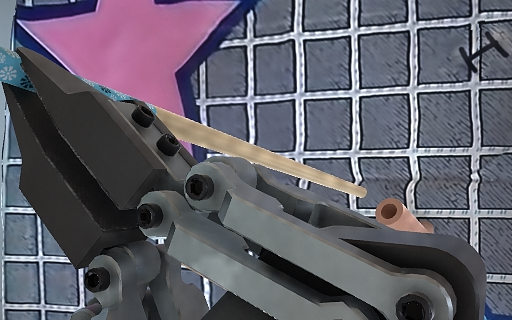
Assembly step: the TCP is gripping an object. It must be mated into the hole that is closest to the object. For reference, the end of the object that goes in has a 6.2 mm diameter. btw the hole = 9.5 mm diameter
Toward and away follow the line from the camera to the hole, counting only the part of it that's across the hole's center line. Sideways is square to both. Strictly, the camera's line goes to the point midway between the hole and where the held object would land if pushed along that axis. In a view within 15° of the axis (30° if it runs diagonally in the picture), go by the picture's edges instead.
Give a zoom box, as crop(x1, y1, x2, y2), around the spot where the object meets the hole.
crop(320, 150, 420, 250)
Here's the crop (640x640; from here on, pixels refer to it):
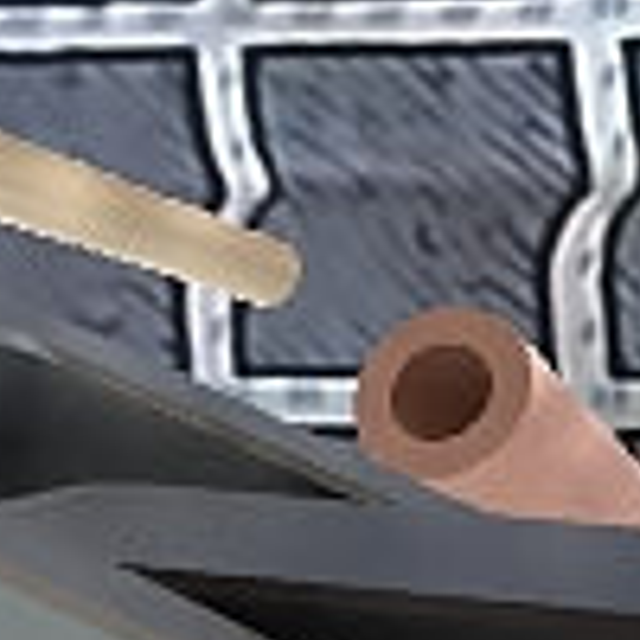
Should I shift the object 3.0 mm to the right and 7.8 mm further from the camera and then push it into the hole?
Not yet. That move goes the wrong way. Tilt the object's rear end 12 degrees to the right and 12 degrees further from the camera, pivoting on its leading end. Move the object 3.0 mm to the right and 7.8 mm nearer to the camera. Then push it straight in.
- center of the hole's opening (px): [440, 391]
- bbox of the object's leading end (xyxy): [244, 242, 305, 306]
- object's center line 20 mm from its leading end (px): [166, 235]
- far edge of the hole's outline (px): [408, 359]
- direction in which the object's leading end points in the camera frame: [0.60, 0.21, 0.77]
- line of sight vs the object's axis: 28 degrees
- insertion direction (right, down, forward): [0.57, 0.48, 0.67]
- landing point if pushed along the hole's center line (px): [365, 363]
